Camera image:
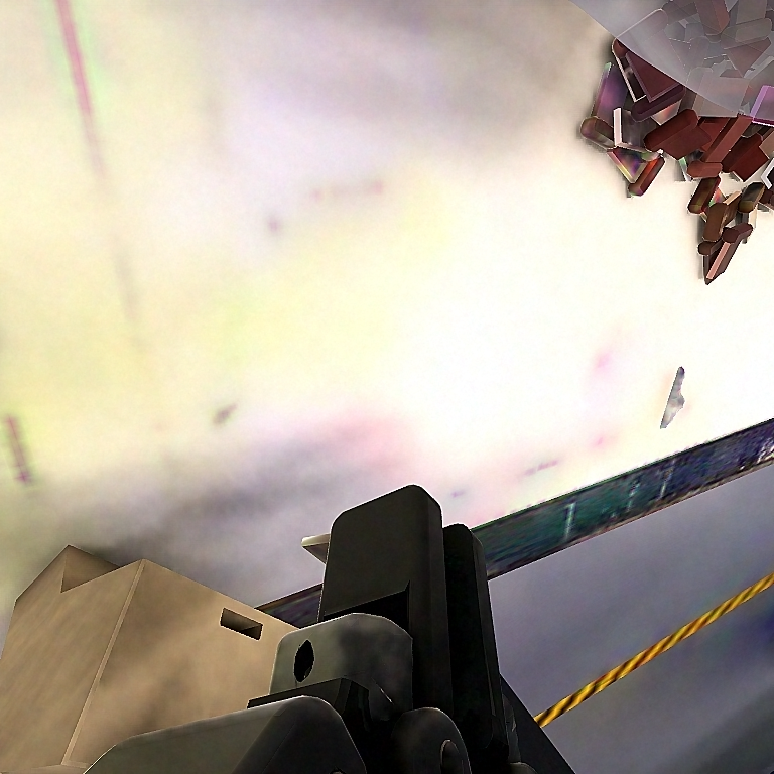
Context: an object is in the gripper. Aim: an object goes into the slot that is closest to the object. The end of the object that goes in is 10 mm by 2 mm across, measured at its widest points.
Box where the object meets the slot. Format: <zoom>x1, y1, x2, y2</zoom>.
<zoom>170, 480, 400, 710</zoom>
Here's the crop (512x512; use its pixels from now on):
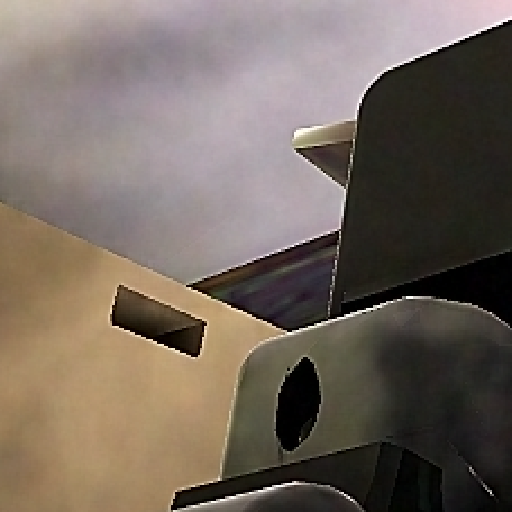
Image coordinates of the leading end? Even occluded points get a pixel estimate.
(324, 163)
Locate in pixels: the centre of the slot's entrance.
(159, 322)
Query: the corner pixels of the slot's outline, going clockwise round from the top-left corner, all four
(118, 284), (206, 322), (198, 359), (109, 322)
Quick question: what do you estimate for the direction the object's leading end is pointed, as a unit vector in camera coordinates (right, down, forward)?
[-0.82, 0.28, 0.50]
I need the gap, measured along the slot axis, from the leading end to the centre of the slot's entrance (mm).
16 mm
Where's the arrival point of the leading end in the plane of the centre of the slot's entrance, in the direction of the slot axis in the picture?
(209, 202)
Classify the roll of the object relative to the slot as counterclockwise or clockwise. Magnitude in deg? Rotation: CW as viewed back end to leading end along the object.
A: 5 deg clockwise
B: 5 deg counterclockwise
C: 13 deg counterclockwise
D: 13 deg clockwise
A
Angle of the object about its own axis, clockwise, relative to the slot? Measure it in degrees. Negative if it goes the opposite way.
5
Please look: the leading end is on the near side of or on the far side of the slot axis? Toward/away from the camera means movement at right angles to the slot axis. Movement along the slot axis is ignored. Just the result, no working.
Far side
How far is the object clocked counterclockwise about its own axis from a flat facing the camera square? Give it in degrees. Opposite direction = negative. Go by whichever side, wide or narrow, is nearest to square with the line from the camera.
-33
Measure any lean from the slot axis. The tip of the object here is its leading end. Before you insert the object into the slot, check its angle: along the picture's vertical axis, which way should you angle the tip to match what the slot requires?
Down
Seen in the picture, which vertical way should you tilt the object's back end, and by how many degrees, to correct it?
Up, 8°
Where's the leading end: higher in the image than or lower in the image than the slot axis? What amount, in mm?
Higher, 10 mm
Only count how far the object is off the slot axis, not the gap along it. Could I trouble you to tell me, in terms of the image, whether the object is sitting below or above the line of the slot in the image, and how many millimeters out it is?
Above, 10 mm
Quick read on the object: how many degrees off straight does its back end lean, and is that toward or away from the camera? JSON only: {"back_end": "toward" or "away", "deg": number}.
{"back_end": "toward", "deg": 3}
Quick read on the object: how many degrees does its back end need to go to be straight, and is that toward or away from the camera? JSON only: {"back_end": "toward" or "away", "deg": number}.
{"back_end": "away", "deg": 3}
